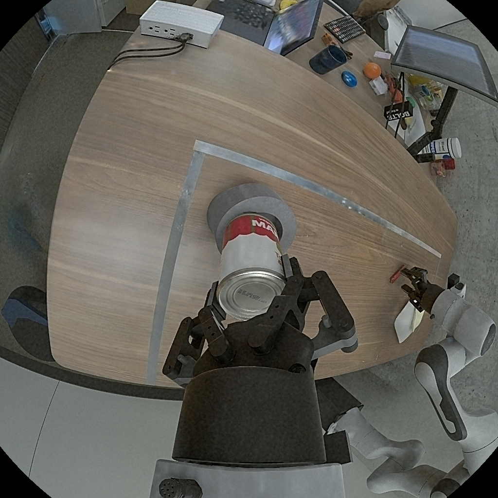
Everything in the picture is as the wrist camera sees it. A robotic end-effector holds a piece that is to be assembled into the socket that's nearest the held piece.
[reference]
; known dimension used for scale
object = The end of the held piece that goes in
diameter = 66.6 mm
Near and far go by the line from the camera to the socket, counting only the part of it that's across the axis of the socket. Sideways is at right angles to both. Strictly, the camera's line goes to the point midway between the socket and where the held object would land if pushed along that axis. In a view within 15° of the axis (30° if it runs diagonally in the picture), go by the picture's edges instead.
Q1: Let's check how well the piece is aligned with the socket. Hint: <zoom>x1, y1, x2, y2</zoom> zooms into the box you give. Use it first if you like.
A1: <zoom>190, 180, 340, 330</zoom>
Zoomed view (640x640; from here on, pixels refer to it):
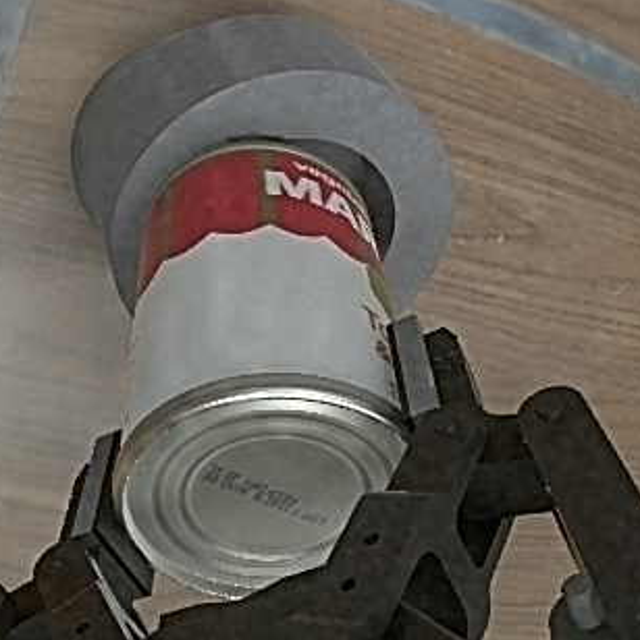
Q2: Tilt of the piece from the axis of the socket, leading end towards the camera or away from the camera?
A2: away
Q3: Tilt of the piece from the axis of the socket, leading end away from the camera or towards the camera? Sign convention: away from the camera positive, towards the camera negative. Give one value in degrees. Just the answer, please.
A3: 6
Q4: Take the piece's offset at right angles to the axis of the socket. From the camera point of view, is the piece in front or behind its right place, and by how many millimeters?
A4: In front, 9.4 mm
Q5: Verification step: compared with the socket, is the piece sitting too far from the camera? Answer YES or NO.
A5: NO
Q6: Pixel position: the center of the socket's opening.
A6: [290, 237]
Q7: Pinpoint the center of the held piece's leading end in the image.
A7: [256, 242]
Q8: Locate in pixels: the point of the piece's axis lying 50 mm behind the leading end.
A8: [264, 351]
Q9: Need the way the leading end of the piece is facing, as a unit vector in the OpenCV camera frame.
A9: [-0.03, -0.58, 0.81]
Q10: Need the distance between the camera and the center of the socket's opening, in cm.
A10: 28.3 cm
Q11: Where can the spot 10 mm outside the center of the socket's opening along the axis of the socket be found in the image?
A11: [299, 255]
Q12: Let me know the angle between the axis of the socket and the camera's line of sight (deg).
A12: 37 degrees
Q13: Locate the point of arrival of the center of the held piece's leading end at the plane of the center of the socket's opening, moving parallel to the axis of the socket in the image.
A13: [250, 228]
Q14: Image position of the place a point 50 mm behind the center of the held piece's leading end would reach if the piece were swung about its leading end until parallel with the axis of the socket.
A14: [305, 351]
